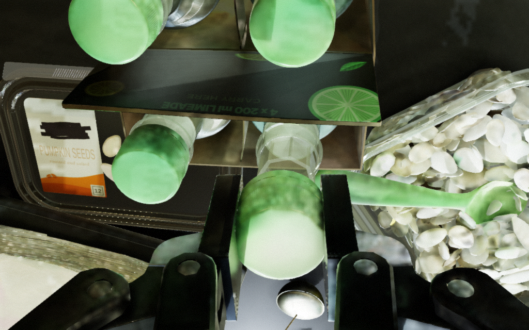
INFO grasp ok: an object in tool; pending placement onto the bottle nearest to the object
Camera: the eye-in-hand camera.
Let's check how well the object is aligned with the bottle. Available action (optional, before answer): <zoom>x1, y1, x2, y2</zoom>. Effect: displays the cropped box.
<zoom>160, 30, 450, 320</zoom>
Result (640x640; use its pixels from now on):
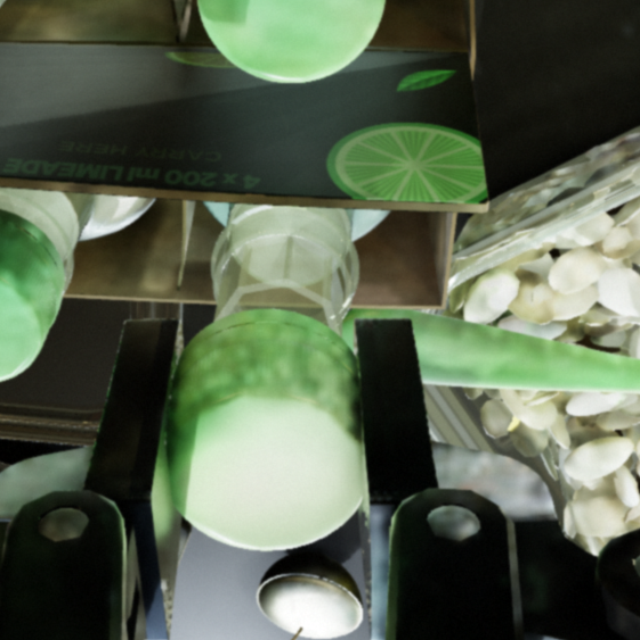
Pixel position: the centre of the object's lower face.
(267, 389)
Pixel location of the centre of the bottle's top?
(277, 331)
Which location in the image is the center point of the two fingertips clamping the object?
(269, 379)
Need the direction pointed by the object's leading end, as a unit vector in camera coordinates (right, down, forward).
[0.04, -0.50, 0.86]
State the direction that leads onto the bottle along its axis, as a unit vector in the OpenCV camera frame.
[0.10, -0.55, 0.83]
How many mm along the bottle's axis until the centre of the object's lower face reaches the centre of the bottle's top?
32.6 mm
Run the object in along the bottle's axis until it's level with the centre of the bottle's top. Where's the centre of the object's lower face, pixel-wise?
(283, 260)
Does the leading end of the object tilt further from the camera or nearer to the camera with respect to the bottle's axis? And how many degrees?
further, 3 degrees
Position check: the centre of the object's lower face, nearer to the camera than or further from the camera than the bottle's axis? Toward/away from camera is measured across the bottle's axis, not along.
nearer
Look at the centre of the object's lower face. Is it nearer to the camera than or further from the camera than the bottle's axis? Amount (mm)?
nearer, 13.5 mm
